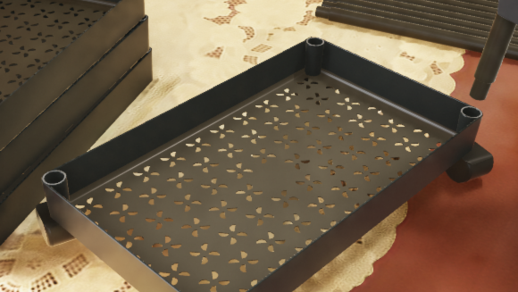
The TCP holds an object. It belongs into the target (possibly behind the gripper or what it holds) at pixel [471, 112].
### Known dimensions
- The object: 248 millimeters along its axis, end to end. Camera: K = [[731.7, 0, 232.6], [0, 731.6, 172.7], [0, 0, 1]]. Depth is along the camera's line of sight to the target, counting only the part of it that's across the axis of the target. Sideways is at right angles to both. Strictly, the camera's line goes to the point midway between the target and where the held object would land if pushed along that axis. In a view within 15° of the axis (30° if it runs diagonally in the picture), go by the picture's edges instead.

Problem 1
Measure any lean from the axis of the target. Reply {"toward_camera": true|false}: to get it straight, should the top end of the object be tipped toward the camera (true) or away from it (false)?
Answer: {"toward_camera": true}
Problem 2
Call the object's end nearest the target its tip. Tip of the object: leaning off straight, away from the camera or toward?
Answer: Toward
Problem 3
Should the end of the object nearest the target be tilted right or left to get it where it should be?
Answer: right
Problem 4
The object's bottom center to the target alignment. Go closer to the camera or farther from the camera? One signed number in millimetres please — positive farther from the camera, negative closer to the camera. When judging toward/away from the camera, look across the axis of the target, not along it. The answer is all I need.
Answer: 2
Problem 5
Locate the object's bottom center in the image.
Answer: (477,96)
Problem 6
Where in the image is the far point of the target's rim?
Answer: (472,107)
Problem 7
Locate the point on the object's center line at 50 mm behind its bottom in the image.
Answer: (498,41)
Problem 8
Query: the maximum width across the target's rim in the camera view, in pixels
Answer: 17 px
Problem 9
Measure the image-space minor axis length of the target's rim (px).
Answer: 9 px
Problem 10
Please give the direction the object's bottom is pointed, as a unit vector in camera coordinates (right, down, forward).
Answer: [-0.12, 0.79, 0.60]
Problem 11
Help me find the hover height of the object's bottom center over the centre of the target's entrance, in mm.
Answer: 17 mm
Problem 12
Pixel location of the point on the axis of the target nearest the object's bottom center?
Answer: (475,95)
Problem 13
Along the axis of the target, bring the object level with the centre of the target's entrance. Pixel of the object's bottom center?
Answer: (473,113)
